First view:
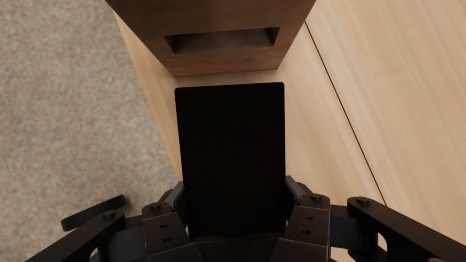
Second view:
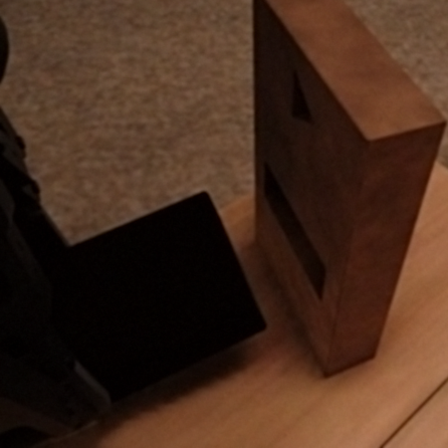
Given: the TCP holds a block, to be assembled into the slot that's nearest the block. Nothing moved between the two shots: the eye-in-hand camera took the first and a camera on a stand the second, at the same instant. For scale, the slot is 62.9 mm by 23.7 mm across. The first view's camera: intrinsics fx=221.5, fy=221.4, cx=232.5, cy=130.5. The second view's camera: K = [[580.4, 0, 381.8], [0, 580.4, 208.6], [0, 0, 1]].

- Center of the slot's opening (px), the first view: (222, 41)
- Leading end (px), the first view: (229, 85)
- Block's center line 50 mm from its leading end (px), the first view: (233, 165)
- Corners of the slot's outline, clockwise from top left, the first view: (162, 35), (280, 26), (273, 46), (174, 54)
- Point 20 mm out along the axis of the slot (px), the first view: (225, 75)
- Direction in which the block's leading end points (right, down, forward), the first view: [-0.05, -0.98, -0.17]
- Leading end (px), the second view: (236, 256)
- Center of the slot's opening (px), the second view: (292, 228)
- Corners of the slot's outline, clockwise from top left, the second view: (264, 159), (326, 269), (321, 303), (264, 196)
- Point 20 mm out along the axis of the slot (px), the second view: (246, 242)
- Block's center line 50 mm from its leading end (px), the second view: (114, 311)
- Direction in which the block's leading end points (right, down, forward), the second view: [0.89, -0.40, 0.22]
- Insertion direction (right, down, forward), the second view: [0.87, -0.27, 0.42]
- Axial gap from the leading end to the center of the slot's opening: 24.7 mm
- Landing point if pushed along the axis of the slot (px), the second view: (293, 238)
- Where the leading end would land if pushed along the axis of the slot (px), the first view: (226, 45)
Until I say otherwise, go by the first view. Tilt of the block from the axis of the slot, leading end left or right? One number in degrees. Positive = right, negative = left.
1.1
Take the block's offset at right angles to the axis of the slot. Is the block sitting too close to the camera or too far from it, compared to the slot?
Too far
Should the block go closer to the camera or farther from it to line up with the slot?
Closer
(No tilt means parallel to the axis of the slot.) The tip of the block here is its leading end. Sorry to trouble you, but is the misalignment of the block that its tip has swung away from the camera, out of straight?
No
